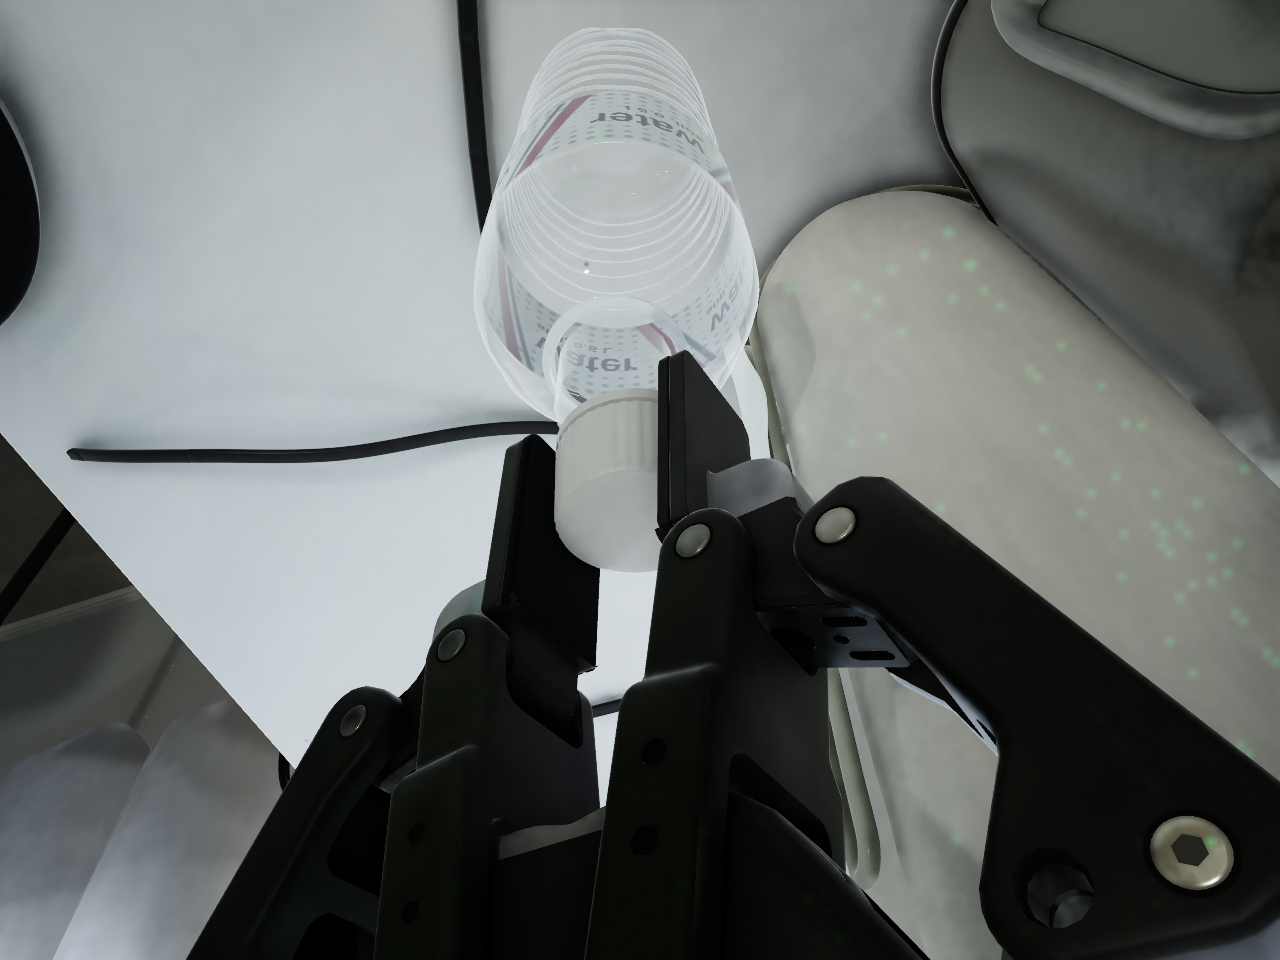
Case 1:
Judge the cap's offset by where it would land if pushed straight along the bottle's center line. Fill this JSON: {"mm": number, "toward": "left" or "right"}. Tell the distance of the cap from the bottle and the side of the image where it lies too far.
{"mm": 3, "toward": "right"}
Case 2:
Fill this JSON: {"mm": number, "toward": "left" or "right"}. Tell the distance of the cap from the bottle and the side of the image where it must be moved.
{"mm": 3, "toward": "left"}
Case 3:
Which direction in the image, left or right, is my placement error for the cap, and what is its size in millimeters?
Right, 3 mm
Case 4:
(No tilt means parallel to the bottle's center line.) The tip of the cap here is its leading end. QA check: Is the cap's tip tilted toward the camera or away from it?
The tip is tilted 11° toward the camera.
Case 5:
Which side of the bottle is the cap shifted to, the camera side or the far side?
The far side, 2 mm.
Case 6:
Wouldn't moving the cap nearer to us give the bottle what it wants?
Yes
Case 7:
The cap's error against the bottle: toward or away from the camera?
Away
